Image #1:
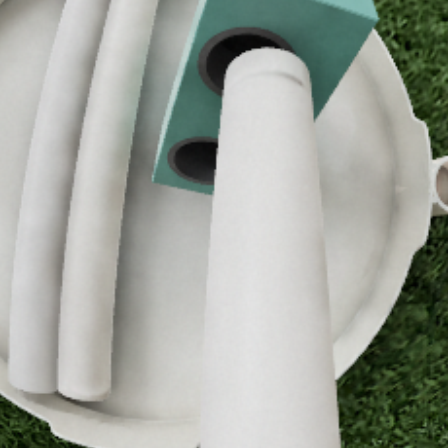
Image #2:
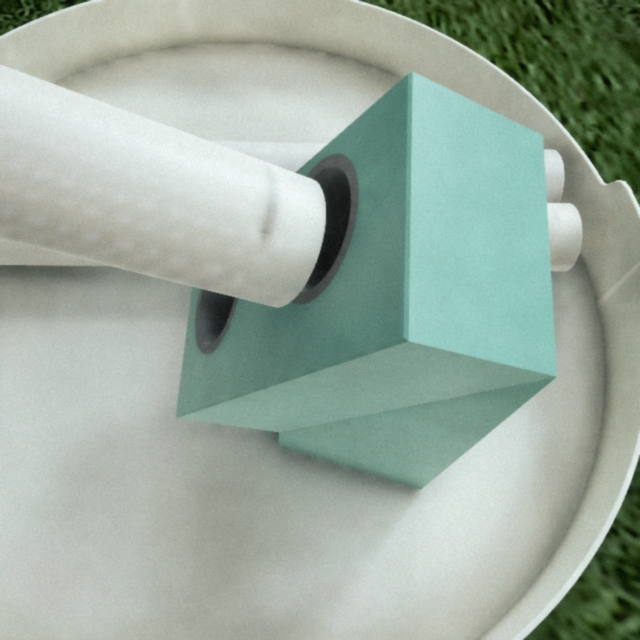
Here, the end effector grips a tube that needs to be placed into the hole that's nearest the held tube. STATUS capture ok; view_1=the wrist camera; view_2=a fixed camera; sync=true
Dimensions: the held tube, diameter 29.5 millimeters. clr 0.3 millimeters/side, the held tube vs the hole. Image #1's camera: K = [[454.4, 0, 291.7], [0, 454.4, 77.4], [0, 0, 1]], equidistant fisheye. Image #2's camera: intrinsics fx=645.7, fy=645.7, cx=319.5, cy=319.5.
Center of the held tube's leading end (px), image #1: [267, 80]
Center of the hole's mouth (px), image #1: [247, 67]
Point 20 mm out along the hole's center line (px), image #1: [246, 107]
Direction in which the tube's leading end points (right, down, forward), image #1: [-0.03, -0.67, 0.74]
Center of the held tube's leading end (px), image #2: [292, 243]
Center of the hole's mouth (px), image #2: [315, 229]
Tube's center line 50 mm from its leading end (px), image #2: [58, 171]
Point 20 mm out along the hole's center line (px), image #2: [237, 204]
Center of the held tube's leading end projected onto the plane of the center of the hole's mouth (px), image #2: [319, 251]
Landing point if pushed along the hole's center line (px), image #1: [267, 67]

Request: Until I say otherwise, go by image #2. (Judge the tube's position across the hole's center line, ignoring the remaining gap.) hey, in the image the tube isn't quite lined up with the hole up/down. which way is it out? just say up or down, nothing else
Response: down

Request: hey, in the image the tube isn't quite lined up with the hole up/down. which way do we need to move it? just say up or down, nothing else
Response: up

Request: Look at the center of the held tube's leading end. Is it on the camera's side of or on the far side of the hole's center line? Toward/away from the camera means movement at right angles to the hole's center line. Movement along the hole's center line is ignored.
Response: Camera's side

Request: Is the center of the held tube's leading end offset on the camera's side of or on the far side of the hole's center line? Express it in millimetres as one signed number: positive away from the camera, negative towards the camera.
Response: -5

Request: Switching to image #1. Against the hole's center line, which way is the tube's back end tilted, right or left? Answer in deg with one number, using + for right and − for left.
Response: -0.6
